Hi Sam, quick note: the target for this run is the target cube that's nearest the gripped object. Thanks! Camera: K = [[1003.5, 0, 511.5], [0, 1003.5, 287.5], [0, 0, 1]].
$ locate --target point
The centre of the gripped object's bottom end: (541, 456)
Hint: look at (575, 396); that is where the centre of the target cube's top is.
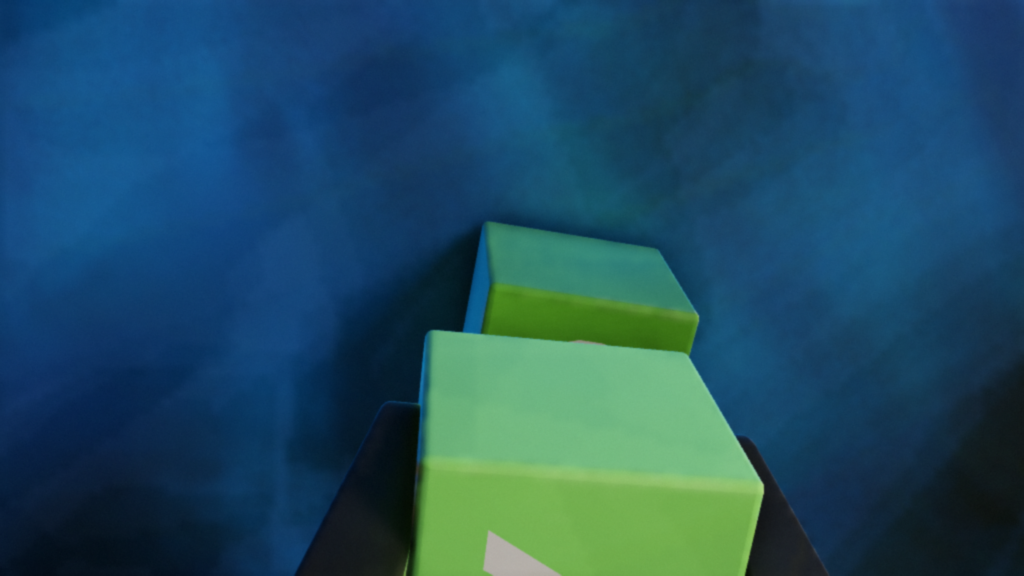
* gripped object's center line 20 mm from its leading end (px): (560, 556)
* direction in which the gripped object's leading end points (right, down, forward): [-0.06, -0.33, 0.94]
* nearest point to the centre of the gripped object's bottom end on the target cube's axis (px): (599, 492)
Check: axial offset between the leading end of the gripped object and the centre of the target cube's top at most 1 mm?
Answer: no
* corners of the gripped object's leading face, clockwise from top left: (425, 326), (688, 350), (645, 573), (402, 557)
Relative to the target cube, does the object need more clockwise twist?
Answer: Yes.
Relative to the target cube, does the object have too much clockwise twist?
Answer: No.
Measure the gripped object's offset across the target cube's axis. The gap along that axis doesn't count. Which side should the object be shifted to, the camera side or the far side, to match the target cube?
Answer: The far side, 6 mm.
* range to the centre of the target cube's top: 14.4 cm
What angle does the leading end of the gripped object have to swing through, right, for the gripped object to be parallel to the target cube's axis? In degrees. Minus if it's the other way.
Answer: 1
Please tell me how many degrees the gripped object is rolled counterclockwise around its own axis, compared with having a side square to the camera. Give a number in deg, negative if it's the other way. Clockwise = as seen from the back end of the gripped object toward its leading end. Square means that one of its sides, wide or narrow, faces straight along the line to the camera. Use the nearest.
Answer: -17
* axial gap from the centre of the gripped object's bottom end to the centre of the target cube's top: 25 mm
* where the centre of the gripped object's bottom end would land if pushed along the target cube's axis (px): (526, 365)
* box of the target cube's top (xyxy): [453, 283, 703, 500]
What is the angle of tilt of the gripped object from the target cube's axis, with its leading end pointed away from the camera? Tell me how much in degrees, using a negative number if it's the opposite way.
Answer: 2
